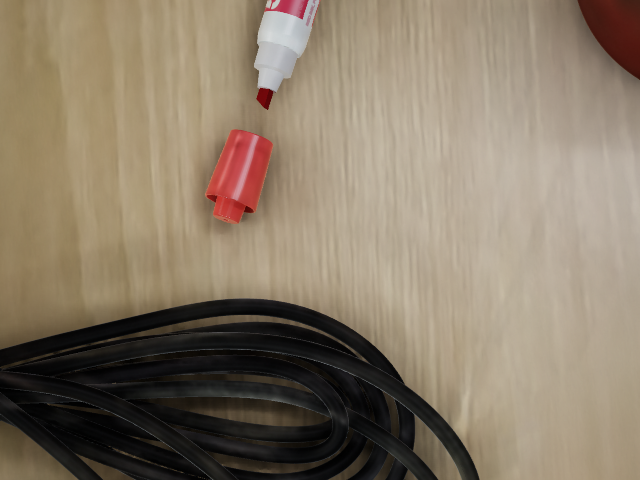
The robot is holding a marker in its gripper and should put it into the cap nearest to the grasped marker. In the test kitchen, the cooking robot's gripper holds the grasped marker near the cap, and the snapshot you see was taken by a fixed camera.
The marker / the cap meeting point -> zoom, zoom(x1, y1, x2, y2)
zoom(160, 0, 340, 180)
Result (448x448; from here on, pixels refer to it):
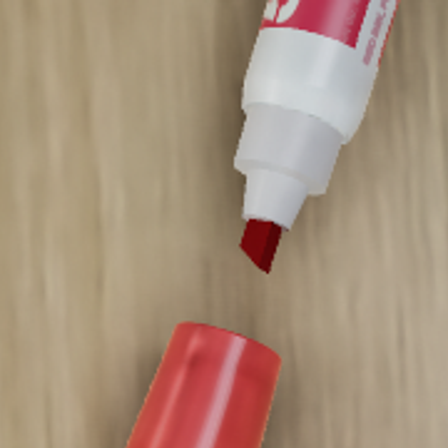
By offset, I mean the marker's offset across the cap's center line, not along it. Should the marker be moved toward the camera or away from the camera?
away from the camera
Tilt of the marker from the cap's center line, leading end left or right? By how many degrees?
right, 1 degree
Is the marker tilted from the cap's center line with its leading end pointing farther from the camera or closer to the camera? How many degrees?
closer, 1 degree
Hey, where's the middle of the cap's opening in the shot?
(229,342)
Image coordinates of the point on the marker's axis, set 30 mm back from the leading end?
(321,58)
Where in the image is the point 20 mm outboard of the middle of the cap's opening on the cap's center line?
(275,202)
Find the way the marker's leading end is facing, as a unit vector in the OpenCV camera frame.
[-0.28, 0.95, -0.14]
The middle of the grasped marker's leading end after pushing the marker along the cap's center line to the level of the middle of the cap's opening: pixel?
(235,332)
